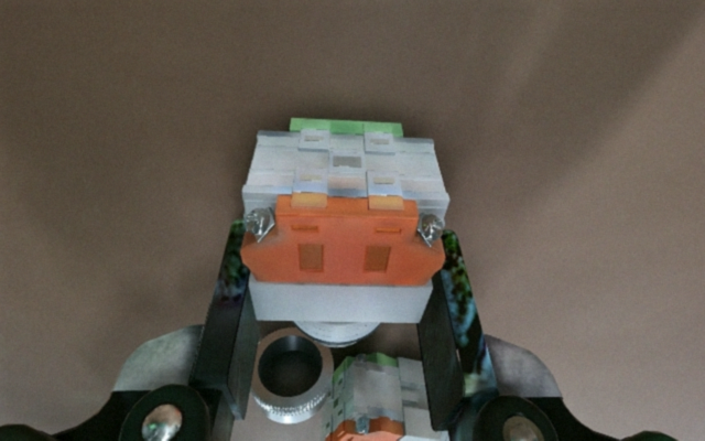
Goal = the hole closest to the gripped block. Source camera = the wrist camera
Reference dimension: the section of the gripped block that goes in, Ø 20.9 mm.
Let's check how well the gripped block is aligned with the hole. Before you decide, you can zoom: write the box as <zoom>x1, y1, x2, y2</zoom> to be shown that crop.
<zoom>140, 41, 540, 441</zoom>
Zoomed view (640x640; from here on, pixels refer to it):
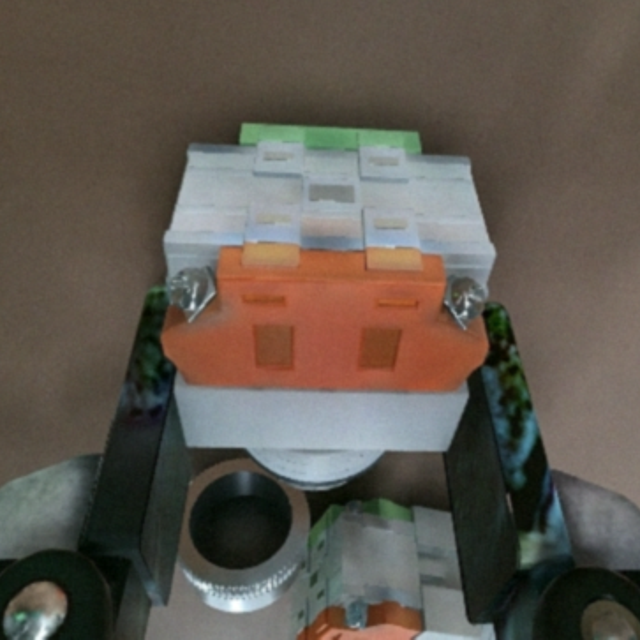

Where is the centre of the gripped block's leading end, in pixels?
(314, 436)

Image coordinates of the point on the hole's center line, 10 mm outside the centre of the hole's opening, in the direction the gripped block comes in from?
(239, 493)

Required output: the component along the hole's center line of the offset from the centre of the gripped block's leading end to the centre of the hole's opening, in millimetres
27.9

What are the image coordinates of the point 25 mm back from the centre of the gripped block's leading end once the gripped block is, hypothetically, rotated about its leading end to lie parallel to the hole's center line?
(320, 343)

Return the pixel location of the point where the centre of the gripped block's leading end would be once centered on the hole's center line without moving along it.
(234, 442)

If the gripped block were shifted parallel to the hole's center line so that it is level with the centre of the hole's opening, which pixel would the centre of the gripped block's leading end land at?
(309, 510)

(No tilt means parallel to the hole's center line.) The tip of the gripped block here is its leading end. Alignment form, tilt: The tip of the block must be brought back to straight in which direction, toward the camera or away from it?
The tip must be brought back 4° toward the camera.

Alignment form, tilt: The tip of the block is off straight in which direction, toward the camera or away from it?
The tip is off straight by 4° away from the camera.

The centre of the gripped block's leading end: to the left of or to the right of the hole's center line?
right

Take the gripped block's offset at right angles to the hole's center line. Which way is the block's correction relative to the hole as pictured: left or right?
Left

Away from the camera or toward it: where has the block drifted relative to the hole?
Away from it

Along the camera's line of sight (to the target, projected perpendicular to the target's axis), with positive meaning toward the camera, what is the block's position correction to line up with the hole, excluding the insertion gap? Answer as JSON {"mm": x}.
{"mm": 0.6}

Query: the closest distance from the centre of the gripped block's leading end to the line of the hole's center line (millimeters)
14.2
